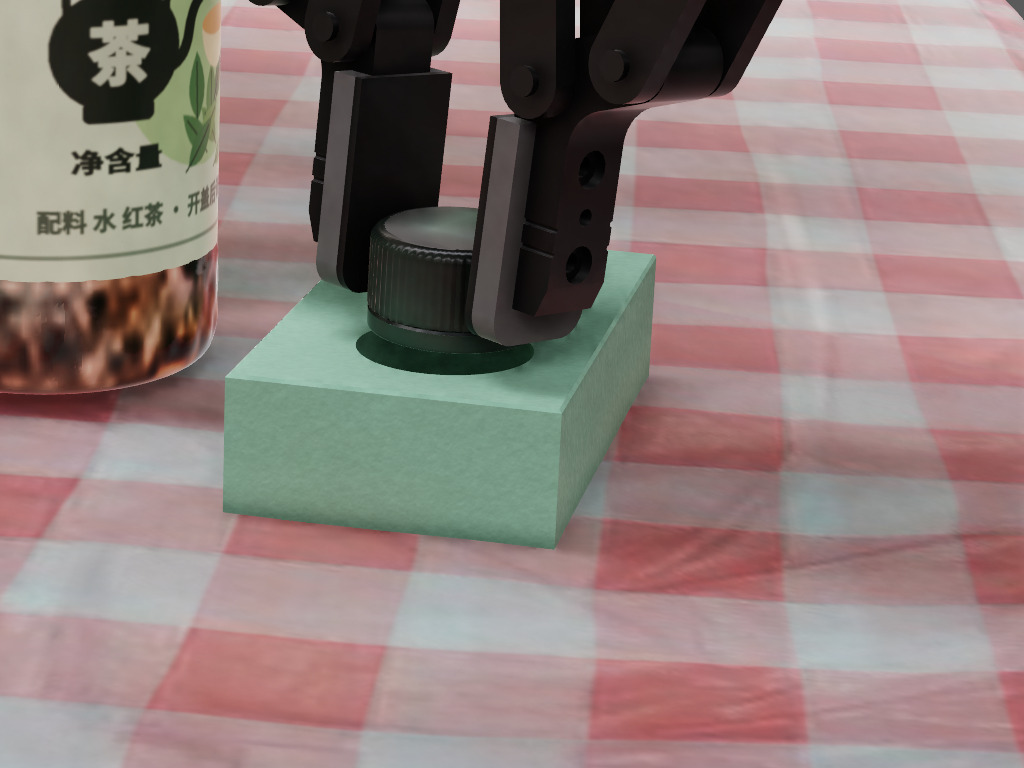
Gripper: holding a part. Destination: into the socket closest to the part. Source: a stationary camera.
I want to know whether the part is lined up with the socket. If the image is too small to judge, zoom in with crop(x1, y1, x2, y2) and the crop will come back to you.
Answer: crop(290, 130, 640, 480)
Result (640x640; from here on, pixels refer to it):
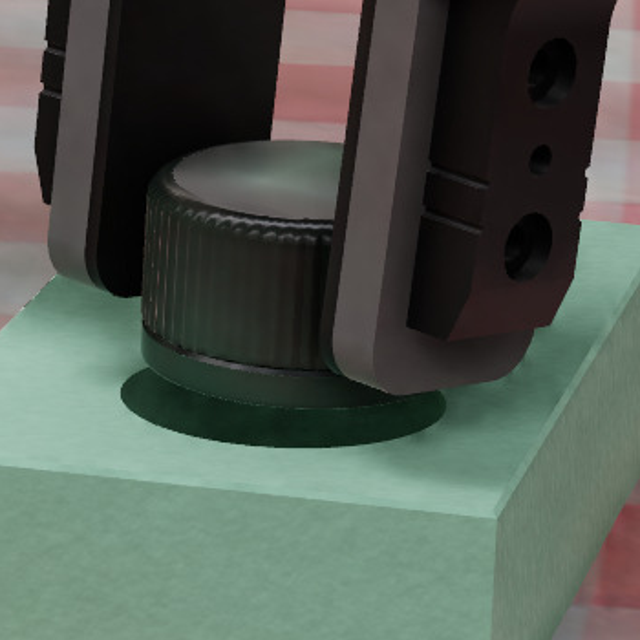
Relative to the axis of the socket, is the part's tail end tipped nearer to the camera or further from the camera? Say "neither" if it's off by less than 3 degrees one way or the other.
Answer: neither
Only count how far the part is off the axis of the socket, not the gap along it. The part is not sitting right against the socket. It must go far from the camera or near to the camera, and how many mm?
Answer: Near to the camera, by 1.1 mm.
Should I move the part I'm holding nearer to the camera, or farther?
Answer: I should move it nearer.
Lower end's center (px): [299, 358]
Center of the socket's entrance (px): [283, 397]
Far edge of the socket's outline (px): [285, 350]
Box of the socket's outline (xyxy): [120, 350, 446, 448]
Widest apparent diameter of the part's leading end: 316 px
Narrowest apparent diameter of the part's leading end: 100 px
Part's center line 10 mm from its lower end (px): [304, 256]
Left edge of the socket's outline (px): [120, 391]
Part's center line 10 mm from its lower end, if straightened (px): [303, 255]
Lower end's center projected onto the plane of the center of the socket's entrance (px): [297, 395]
